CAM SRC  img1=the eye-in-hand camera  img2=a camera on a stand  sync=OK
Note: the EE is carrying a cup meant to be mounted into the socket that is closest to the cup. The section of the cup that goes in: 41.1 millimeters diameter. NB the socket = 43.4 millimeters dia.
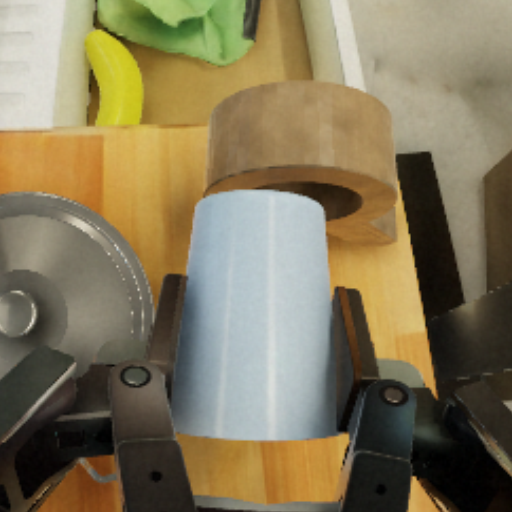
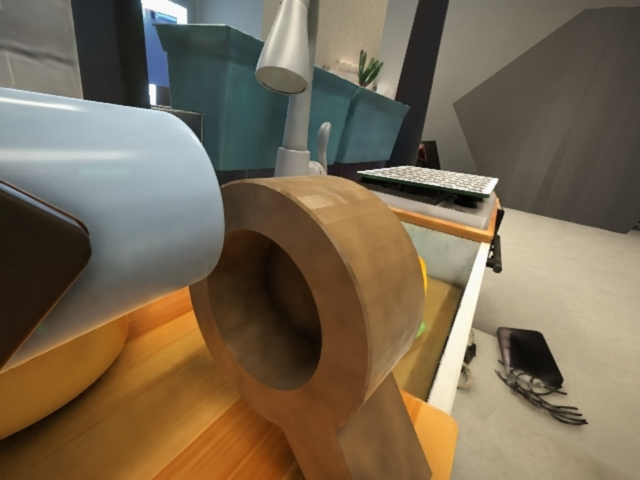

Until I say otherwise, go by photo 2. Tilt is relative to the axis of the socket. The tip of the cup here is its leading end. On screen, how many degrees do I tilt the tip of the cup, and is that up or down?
2°, down

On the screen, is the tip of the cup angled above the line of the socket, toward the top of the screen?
Yes

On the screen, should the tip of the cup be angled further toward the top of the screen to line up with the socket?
No

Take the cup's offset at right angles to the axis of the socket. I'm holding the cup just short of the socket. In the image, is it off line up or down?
up

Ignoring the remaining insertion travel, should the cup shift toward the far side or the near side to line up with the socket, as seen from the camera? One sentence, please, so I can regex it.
It should shift toward the near side.

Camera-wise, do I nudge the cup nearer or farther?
nearer

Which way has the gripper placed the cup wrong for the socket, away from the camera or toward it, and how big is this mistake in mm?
Away from the camera, 0.8 mm.
